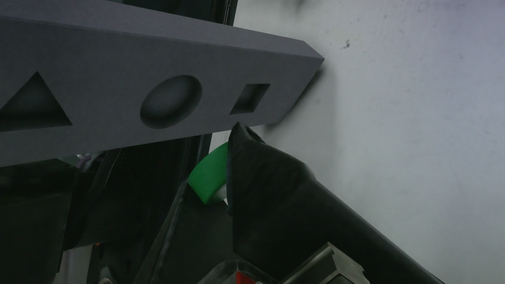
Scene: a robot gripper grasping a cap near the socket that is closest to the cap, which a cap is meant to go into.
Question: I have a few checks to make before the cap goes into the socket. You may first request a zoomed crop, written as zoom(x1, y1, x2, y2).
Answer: zoom(110, 70, 300, 260)
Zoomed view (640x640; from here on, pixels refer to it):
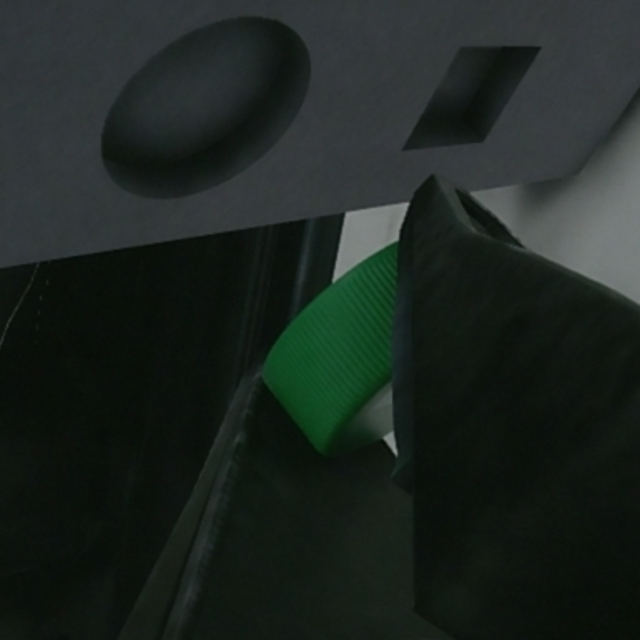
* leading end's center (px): [361, 308]
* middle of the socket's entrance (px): [211, 112]
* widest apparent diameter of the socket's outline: 236 px
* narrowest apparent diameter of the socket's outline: 147 px
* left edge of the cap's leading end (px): [266, 384]
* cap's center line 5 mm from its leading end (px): [385, 338]
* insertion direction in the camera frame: [-0.61, -0.69, 0.39]
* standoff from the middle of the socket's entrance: 41.2 mm
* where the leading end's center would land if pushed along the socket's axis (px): [195, 100]
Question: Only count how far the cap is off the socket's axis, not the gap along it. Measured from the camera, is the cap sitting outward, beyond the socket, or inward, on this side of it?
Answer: Inward
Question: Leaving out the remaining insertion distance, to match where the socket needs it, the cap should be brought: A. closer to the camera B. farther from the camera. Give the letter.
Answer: B
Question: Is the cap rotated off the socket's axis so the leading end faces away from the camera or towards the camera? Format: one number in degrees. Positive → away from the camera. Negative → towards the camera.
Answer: -7.4
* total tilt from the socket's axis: 7.4 degrees
